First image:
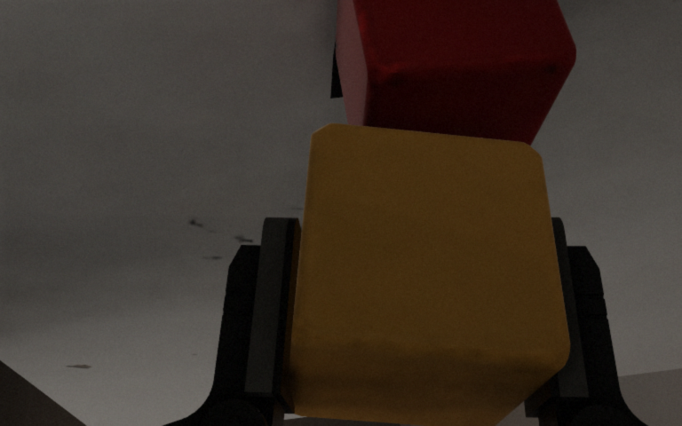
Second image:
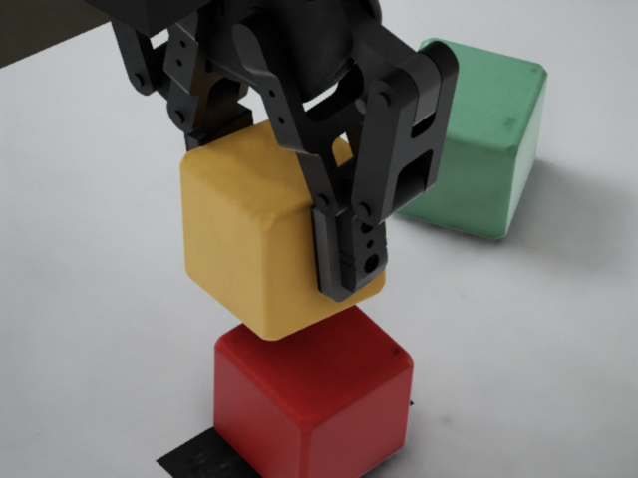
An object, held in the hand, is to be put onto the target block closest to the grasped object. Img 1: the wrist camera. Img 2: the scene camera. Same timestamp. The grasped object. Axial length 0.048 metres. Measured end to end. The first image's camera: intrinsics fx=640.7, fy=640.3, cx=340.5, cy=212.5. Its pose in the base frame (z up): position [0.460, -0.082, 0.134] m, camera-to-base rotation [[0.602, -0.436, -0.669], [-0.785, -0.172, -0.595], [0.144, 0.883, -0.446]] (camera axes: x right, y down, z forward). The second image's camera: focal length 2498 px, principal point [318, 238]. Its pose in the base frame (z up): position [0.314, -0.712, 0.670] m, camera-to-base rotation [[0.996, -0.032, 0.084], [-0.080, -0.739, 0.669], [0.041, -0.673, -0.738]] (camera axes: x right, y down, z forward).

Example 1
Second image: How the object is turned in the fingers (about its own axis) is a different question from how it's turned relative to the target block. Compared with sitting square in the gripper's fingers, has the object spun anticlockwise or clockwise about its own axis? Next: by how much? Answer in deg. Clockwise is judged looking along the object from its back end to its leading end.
8 degrees clockwise

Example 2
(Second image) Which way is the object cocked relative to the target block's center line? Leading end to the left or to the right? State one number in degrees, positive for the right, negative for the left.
3

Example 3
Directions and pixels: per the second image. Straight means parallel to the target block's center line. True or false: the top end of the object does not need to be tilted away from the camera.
True

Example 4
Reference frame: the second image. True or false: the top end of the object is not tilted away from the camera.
False

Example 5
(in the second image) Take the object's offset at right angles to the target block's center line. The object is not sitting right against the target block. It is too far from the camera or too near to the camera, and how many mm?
Too far from the camera, by 12.1 mm.

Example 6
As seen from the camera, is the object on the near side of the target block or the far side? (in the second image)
far

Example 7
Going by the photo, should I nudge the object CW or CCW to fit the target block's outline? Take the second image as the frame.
Nudge it 4° CCW.

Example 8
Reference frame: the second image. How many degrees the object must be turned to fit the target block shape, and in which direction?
4° counterclockwise

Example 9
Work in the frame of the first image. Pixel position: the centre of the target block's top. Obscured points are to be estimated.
[458, 128]

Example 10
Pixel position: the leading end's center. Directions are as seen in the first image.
[408, 192]

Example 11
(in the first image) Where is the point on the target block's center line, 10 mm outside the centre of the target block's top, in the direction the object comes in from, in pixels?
[467, 162]

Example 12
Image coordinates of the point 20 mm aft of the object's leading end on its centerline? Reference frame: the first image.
[408, 268]

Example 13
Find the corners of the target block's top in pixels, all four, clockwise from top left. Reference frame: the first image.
[371, 76], [583, 56], [522, 166], [359, 184]

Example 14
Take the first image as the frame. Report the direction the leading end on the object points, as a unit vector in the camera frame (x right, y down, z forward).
[0.05, -0.84, 0.54]

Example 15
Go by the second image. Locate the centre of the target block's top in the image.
[314, 347]

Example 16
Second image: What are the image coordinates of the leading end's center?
[285, 284]

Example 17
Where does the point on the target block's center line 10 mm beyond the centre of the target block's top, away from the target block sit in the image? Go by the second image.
[315, 327]

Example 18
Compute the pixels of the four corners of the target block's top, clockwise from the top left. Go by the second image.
[212, 338], [322, 271], [416, 357], [305, 428]

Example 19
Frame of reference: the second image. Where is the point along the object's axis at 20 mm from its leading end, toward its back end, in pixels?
[283, 233]

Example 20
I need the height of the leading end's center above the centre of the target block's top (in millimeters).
16.7

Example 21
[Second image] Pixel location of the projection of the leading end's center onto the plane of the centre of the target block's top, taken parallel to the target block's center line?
[283, 317]

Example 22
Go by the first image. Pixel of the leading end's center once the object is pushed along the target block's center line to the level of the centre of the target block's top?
[395, 134]
